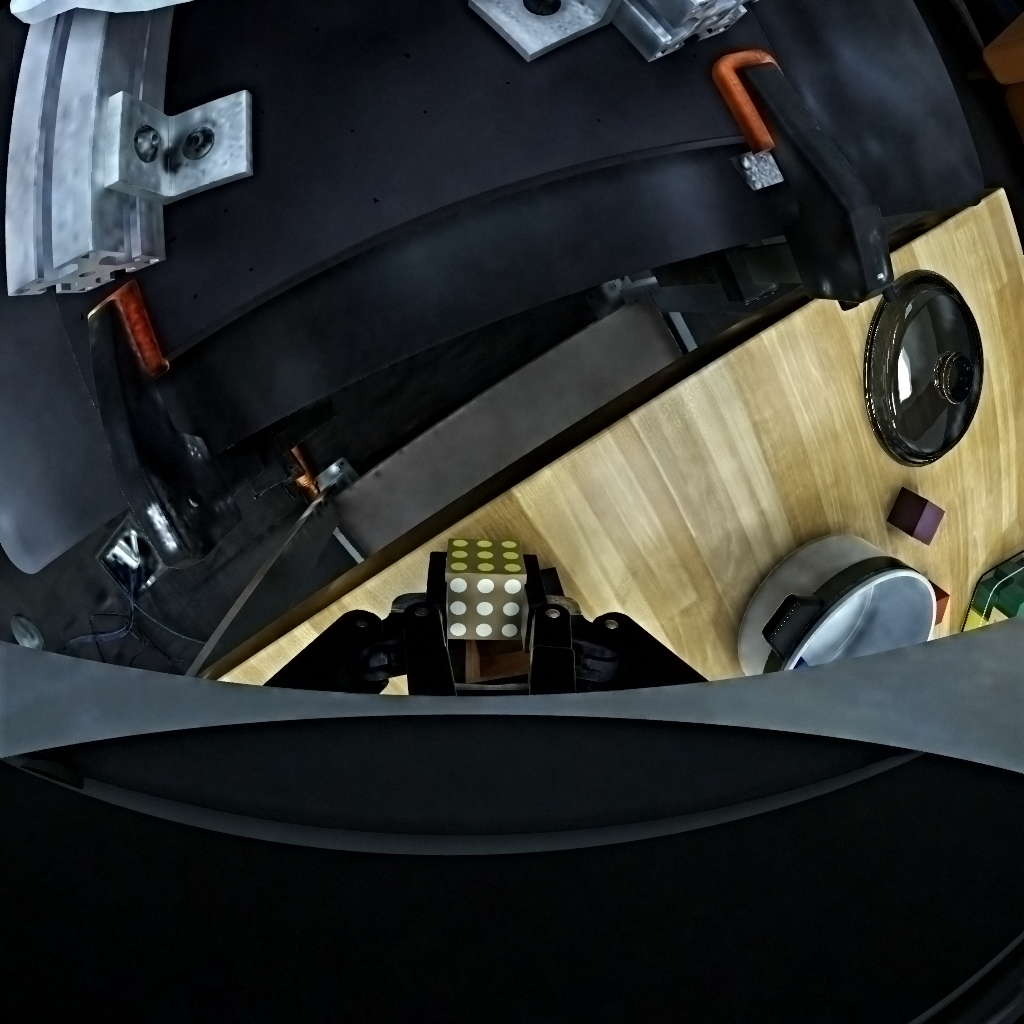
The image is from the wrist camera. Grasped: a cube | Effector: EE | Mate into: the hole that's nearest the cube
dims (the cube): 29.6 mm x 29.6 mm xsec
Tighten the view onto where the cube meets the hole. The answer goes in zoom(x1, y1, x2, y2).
zoom(400, 480, 650, 730)
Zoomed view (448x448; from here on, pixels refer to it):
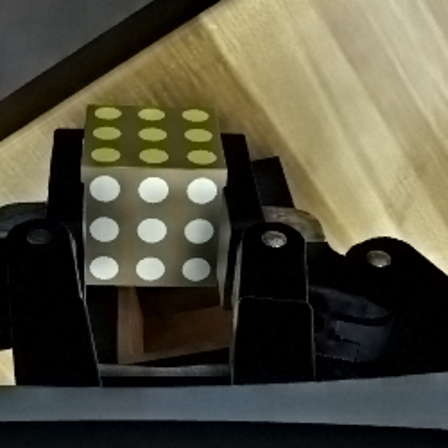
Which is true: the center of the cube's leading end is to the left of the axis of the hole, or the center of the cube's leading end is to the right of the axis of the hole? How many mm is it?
9.9 mm left
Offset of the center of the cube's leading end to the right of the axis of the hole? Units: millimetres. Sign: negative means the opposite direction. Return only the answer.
-9.9
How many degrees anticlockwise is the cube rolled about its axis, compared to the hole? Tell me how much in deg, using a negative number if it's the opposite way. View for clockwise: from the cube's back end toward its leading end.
0
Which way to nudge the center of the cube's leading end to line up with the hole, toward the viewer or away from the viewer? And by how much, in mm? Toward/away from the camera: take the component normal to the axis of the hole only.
7.4 mm toward
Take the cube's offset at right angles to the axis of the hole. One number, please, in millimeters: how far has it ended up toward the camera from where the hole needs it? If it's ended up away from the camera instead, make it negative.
-7.4 mm
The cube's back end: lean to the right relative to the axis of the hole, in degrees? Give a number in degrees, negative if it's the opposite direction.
13
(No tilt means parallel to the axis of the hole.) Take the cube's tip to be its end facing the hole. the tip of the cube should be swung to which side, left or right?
right
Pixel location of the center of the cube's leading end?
(148, 249)
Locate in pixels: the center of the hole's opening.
(202, 294)
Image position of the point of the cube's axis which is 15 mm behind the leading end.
(150, 193)
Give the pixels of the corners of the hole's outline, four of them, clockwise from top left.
(128, 264), (266, 239), (289, 327), (129, 355)
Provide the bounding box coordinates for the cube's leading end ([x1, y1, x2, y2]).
[80, 213, 218, 288]
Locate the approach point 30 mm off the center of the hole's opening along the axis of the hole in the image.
(179, 183)
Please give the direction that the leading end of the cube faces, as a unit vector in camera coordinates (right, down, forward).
[-0.06, 0.93, 0.37]
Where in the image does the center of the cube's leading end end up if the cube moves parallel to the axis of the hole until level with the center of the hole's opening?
(156, 285)
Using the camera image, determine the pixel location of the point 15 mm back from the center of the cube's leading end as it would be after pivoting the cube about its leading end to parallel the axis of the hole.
(135, 194)
